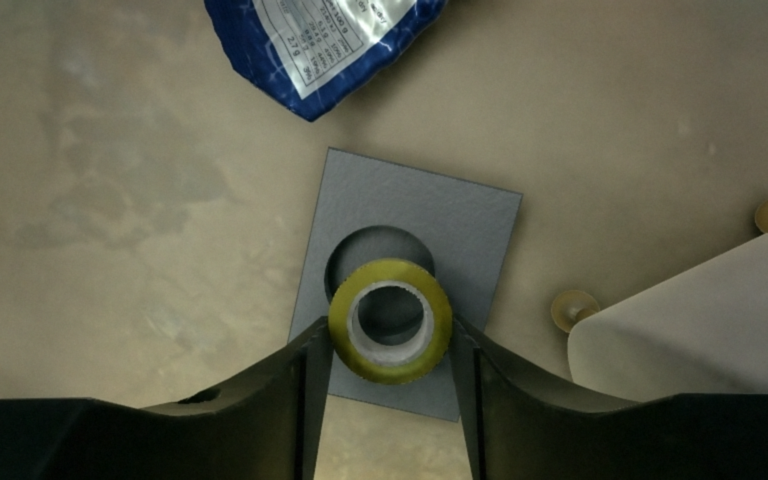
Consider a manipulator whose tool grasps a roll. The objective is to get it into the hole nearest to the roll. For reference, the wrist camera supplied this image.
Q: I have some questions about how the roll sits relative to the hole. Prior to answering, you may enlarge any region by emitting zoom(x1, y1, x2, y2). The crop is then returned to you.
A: zoom(220, 170, 510, 460)
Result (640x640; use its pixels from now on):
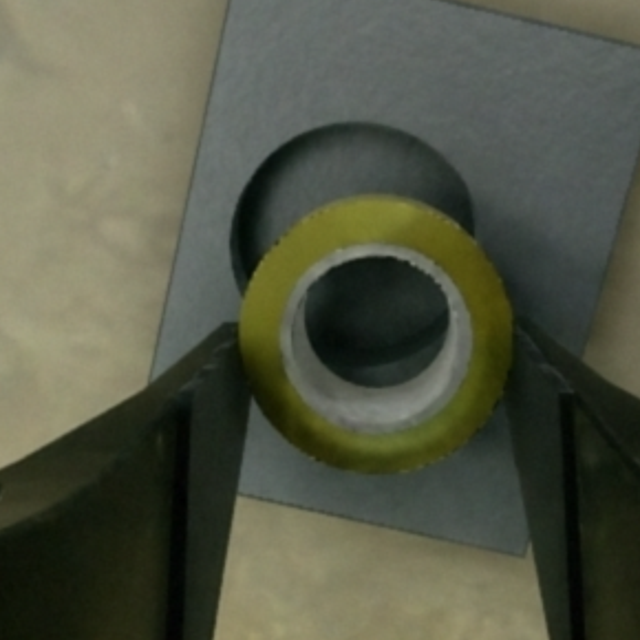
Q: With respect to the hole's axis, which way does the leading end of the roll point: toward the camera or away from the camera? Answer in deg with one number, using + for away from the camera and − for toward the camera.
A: 6
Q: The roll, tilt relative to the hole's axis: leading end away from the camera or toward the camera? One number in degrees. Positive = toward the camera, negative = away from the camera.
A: -6
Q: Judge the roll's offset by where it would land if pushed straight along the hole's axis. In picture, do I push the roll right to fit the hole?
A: No
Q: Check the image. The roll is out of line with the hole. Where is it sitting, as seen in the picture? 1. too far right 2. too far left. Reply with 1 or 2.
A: 1
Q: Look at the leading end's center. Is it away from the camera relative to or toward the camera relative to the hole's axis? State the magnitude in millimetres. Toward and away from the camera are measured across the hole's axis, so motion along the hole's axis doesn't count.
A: Away, 11.2 mm
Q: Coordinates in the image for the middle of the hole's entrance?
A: (355, 247)
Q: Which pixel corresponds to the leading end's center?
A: (376, 315)
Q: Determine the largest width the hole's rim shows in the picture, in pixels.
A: 252 px
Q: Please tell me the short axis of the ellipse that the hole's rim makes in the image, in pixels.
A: 244 px
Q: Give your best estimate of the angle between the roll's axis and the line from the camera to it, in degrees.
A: 13°
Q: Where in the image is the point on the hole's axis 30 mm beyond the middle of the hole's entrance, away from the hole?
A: (354, 291)
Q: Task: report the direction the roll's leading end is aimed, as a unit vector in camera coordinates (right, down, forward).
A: [0.03, -0.02, 1.00]
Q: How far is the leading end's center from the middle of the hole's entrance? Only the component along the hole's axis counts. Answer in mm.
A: Hard to tell from nearly end-on: roughly 1 to 17 mm. A side view would settle it.
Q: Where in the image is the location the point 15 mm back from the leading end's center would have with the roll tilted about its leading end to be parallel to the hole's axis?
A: (378, 344)
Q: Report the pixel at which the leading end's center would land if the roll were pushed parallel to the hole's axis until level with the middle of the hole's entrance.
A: (375, 298)
